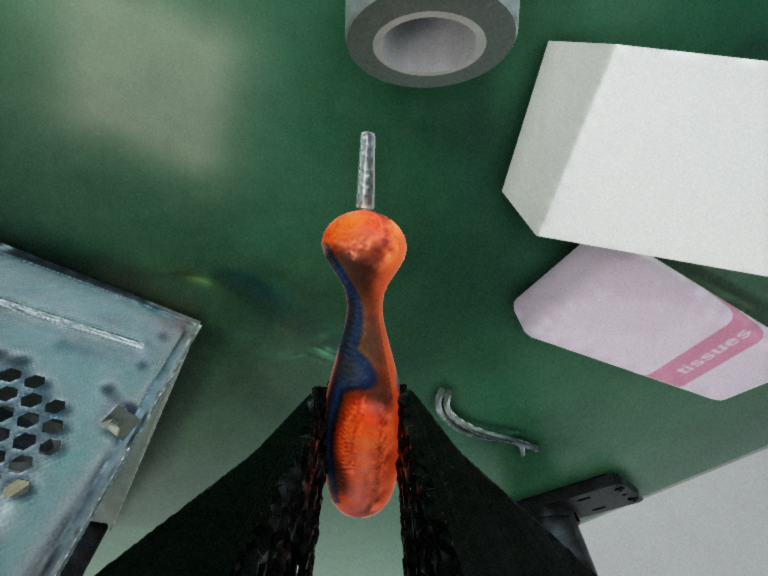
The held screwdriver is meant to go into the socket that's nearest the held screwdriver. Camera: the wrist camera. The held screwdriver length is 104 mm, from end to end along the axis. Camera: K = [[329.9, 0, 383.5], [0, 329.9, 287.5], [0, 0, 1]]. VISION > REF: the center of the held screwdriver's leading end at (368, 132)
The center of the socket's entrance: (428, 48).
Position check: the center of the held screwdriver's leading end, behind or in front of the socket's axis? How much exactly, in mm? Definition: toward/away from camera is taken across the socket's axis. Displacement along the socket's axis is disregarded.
in front, 6.2 mm

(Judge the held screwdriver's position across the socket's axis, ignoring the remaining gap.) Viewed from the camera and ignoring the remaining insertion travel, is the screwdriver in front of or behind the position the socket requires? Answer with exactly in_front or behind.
in_front

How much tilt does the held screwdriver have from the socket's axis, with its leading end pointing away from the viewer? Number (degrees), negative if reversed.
-10

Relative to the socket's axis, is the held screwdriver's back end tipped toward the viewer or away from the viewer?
away

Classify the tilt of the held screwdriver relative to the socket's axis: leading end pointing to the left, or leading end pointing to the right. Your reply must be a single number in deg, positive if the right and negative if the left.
1

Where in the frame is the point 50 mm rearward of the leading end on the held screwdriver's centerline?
(363, 342)

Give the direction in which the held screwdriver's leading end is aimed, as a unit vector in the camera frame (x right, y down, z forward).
[0.04, -0.96, -0.29]

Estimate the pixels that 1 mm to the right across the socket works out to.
4.4

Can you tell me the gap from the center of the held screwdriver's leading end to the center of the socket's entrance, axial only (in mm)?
20.2 mm

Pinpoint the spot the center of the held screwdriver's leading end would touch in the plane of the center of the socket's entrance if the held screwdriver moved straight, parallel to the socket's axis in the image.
(369, 30)
